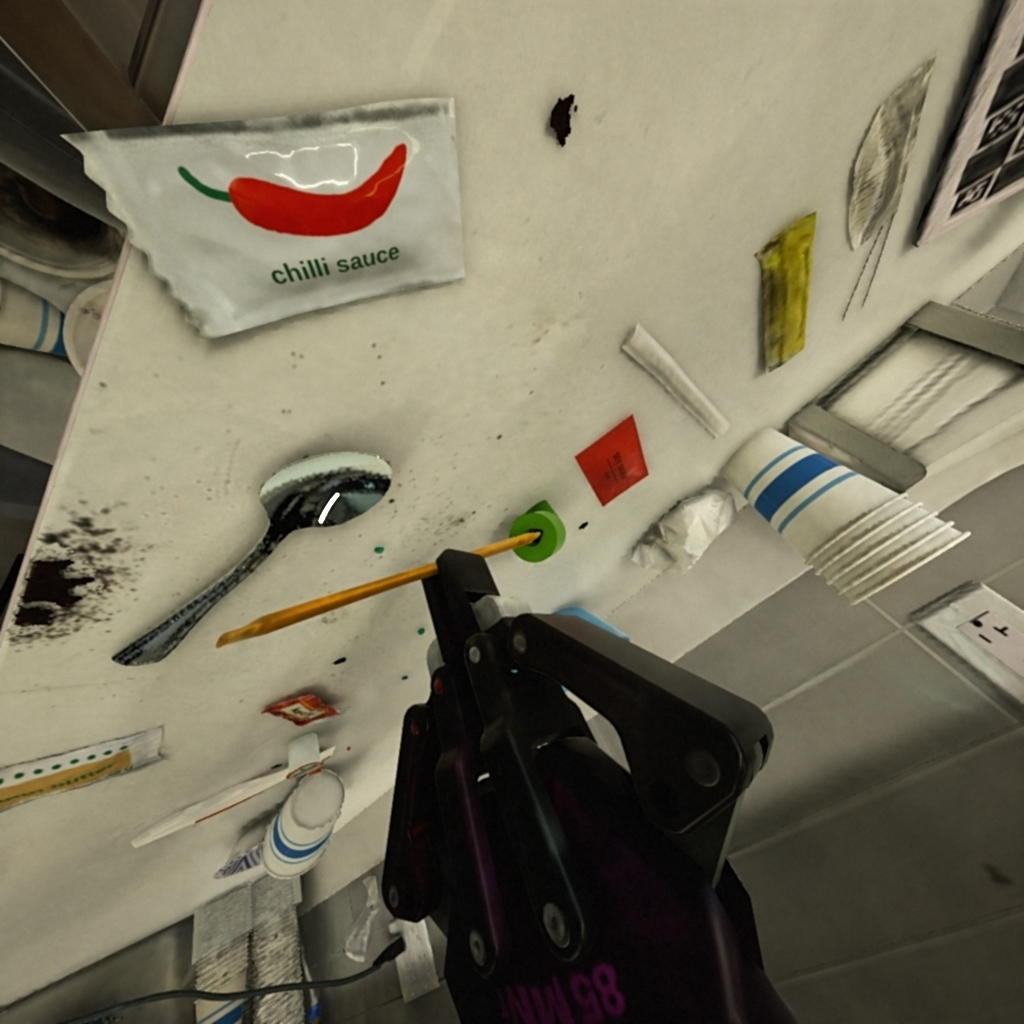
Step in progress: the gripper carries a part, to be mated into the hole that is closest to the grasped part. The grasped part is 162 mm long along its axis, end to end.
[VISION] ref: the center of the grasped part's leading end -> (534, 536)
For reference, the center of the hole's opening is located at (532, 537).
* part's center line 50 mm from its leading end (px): (491, 550)
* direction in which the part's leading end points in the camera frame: [0.48, -0.08, 0.87]
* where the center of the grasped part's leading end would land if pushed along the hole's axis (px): (539, 534)
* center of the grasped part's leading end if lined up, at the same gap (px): (527, 539)
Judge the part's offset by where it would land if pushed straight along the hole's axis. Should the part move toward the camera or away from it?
away
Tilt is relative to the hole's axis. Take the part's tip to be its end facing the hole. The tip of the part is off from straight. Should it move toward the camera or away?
away
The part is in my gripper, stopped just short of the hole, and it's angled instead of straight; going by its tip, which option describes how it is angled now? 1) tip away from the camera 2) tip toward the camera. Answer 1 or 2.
2
